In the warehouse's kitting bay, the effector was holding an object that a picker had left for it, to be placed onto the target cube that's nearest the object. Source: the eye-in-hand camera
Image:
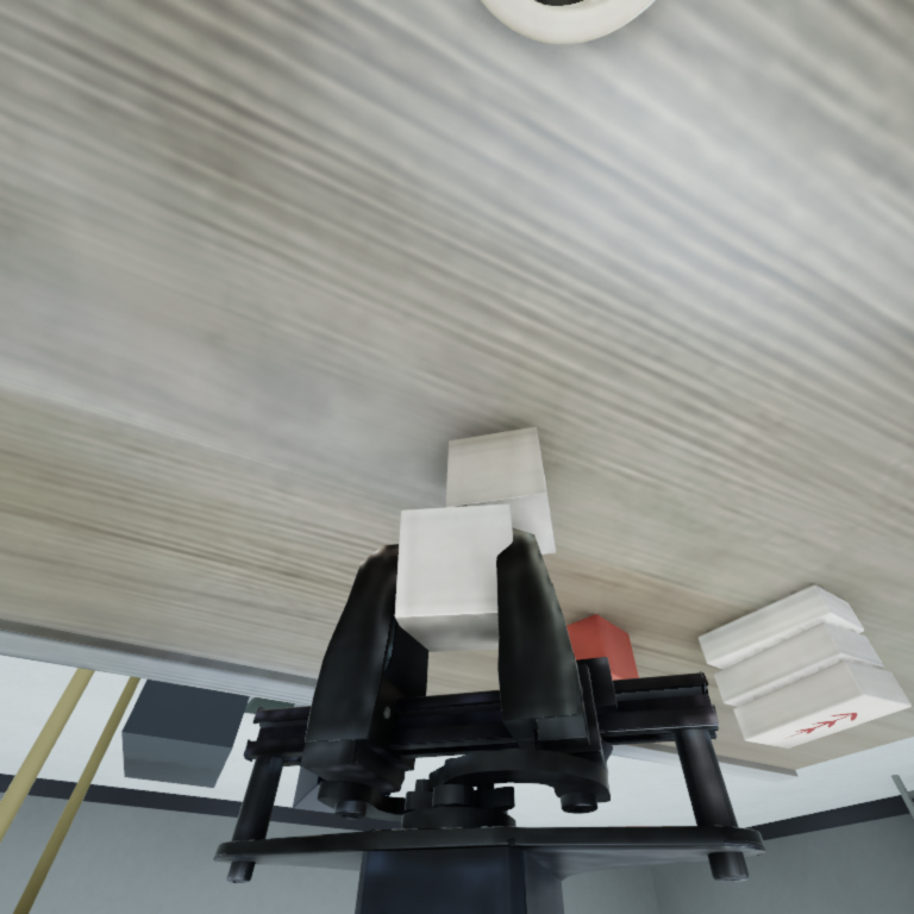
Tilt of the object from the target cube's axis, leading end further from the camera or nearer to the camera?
nearer
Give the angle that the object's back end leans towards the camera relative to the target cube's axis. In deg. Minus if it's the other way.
-9
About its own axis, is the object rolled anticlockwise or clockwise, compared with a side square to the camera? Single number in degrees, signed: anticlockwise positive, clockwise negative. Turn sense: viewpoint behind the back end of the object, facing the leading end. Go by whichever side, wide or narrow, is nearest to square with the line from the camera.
4
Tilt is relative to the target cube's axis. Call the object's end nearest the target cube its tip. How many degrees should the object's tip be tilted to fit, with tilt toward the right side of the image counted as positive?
2°
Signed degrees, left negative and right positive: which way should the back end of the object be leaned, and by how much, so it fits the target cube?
-2°
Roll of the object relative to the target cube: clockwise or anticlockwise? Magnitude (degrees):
clockwise, 8°
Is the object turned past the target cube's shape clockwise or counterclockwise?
clockwise
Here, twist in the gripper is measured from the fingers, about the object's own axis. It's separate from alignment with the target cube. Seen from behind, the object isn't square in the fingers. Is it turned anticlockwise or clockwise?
clockwise
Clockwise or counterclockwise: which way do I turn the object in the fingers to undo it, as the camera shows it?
counterclockwise
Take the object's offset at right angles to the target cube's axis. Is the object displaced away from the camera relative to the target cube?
No
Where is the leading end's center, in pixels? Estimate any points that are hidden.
(459, 532)
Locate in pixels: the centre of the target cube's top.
(503, 531)
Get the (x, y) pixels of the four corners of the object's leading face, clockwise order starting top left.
(400, 509), (509, 503), (509, 552), (417, 557)
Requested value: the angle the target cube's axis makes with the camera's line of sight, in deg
53°
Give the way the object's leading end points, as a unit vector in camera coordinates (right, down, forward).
[-0.02, -0.80, 0.60]
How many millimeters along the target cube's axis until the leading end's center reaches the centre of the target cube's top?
4.5 mm
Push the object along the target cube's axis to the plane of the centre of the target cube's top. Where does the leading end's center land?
(459, 519)
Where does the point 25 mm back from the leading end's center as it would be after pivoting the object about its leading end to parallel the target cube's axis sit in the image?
(457, 613)
